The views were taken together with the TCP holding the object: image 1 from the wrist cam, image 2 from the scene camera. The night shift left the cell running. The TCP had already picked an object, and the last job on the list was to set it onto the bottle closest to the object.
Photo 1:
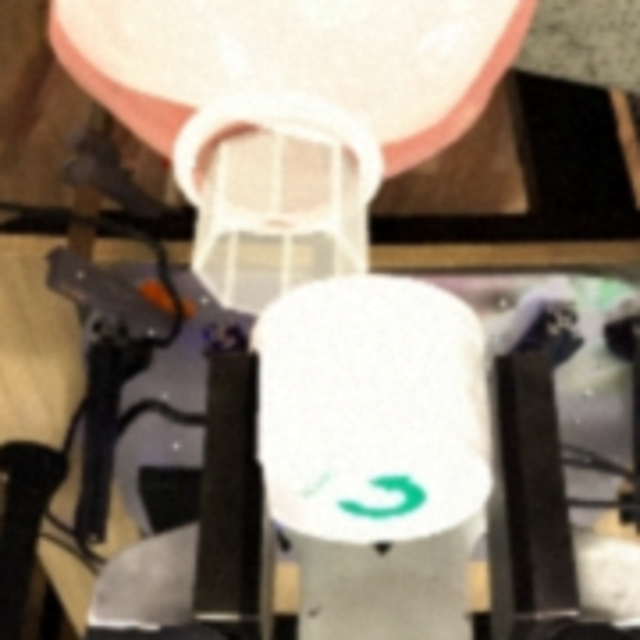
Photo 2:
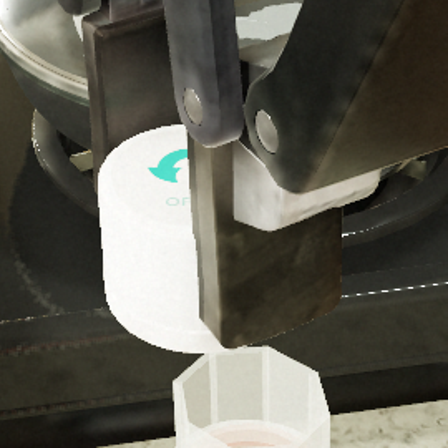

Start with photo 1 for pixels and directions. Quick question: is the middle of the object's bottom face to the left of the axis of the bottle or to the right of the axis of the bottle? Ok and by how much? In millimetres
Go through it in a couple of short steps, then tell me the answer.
Leading end at [367, 344], bottle at [280, 270]
Gap along the axis ≈ 14.4 mm
Pushed straight on, it lands at [366, 261]
Its miss has a component of 86.4 px right
Scale that way ≈ 7.04 px/mm
Offset = 86.4 / 7.04 = 12.3 mm
Answer: 12.3 mm right

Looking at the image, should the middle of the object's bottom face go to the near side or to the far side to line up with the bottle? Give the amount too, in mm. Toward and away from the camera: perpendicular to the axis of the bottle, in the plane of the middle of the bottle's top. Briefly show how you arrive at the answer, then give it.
Photo 1: leading end at [367, 344], bottle at [280, 270]
Photo 2: leading end at [197, 288], bottle at [249, 397]
Let g be the gap along the axis, d the offset away from photo 1's camera, and s the offset to the right in photo 1
s ≈ 12.3 mm
In photo 1 it looks 9.4 mm out along the axis: 0.78 g + 0.62 d - 0.03 s = 9.4
In photo 2 it looks -8.0 mm across the axis (right is positive): 0.88 d - 0.48 s = -8.0
Solving: g = 14.4 mm, d = -2.4 mm
Answer: 2.4 mm to the far side

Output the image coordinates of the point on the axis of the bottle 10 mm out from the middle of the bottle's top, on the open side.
[277, 326]

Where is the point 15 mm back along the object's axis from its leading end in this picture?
[368, 439]

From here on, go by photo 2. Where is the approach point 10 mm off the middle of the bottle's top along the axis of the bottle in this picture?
[248, 351]

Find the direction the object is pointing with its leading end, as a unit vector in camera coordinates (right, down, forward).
[0.14, 0.86, 0.50]

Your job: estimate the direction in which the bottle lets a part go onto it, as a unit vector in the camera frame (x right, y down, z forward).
[0.13, 0.86, 0.49]

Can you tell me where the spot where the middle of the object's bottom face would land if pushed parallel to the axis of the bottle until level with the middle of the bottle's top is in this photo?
[200, 354]
